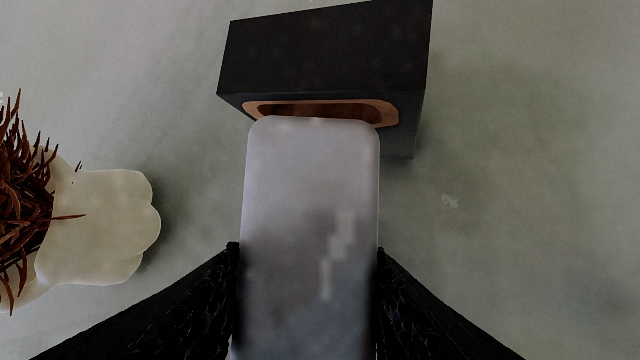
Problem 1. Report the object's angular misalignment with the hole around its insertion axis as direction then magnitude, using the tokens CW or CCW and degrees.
CW 19.2
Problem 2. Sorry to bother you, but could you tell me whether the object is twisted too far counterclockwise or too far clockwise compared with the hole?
Clockwise
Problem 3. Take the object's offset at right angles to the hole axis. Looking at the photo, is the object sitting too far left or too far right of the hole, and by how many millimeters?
Too far left, 1 mm
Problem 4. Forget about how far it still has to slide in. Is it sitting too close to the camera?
Yes
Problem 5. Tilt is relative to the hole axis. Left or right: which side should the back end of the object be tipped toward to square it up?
Left
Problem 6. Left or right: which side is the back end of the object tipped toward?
Right
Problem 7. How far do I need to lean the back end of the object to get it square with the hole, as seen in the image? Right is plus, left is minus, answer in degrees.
-5.0°
